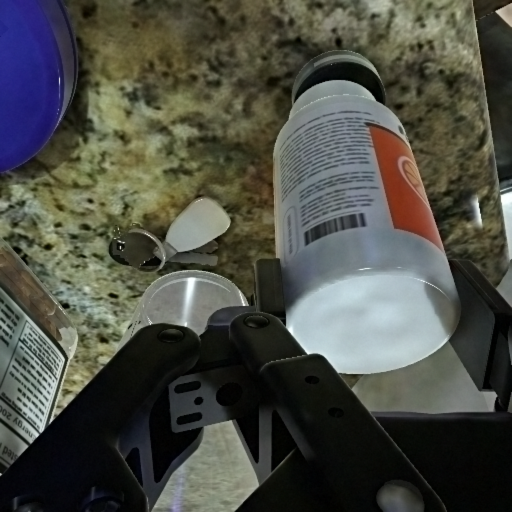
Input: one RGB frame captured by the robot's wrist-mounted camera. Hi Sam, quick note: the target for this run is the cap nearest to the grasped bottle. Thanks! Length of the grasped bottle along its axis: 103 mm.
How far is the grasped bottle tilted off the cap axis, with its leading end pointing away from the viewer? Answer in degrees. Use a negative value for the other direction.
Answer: -4
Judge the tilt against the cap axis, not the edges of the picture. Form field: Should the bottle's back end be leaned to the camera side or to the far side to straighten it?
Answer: The back end should be leaned 4° to the camera side.
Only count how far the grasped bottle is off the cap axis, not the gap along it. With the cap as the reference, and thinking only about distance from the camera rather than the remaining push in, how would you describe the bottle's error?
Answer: Closer to the camera than the target
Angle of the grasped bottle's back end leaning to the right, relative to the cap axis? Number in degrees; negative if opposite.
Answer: -2
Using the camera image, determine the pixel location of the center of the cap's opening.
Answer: (339, 107)
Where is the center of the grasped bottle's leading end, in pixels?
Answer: (333, 121)
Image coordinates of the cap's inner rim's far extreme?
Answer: (348, 143)
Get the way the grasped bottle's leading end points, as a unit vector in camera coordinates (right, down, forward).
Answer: [0.00, -0.72, 0.69]
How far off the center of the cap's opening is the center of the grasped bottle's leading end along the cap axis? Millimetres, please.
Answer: 16.3 mm
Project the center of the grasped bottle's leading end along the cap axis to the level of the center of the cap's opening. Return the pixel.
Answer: (329, 103)
